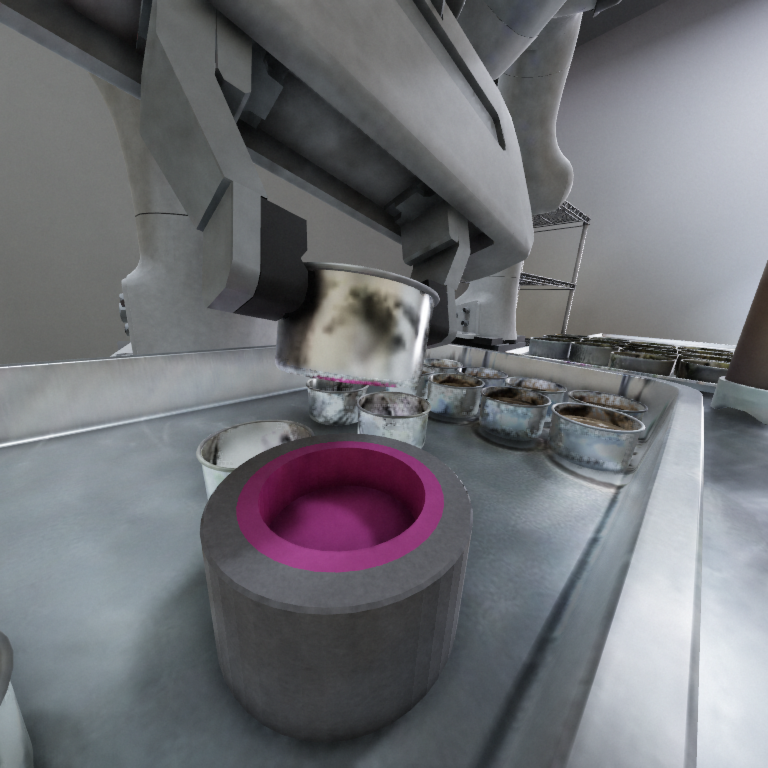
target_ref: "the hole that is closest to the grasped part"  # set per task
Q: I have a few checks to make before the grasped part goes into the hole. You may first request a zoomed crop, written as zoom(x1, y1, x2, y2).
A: zoom(120, 210, 510, 600)
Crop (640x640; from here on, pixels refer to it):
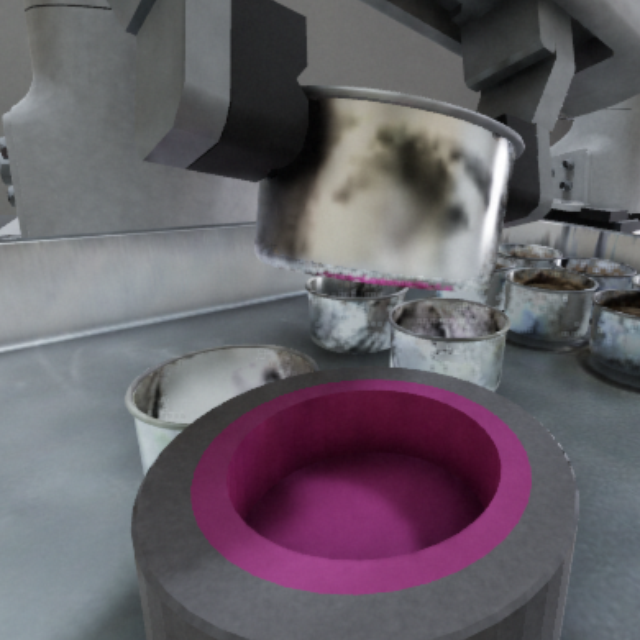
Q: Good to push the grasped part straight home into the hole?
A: Not yet. Tilt the grasped part's tail end 6° to the left and 11° toward the viewer, pivoting on its bottom. Move the grasped part 11.7 mm toward the viewer. Then slide it straight in.
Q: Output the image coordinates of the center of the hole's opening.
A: [369, 453]
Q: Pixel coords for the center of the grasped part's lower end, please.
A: [376, 275]
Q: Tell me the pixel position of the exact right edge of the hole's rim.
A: [497, 449]
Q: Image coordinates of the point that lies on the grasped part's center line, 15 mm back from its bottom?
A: [387, 185]
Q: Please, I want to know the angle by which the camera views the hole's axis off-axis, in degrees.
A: 55°
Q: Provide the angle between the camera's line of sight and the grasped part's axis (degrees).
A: 86°
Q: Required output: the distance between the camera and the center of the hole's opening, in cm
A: 8.3 cm
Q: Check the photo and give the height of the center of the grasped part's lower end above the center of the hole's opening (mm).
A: 26.4 mm
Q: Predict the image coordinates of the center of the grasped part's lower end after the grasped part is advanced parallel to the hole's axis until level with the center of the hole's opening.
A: [373, 414]
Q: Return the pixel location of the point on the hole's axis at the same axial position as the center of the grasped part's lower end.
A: [371, 295]
